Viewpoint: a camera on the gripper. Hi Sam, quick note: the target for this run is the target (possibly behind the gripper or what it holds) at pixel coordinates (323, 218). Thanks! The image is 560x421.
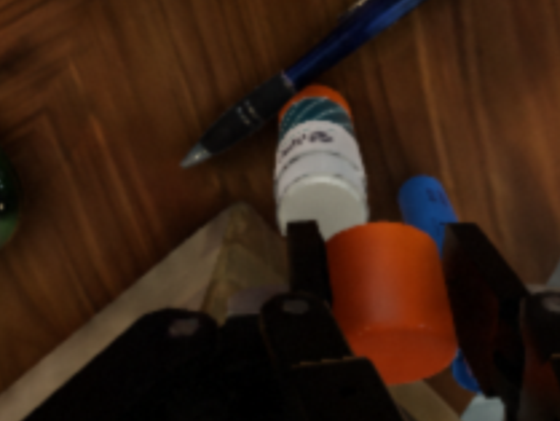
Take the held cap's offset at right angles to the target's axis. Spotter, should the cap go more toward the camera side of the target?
No
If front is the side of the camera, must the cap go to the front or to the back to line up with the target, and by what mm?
To the back, 1.3 mm.
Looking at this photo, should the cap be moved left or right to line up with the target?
It should be moved left.
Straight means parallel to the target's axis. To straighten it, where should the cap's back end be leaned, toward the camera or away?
It should be leaned toward the camera.
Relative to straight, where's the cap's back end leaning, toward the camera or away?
It's leaning away from the camera.
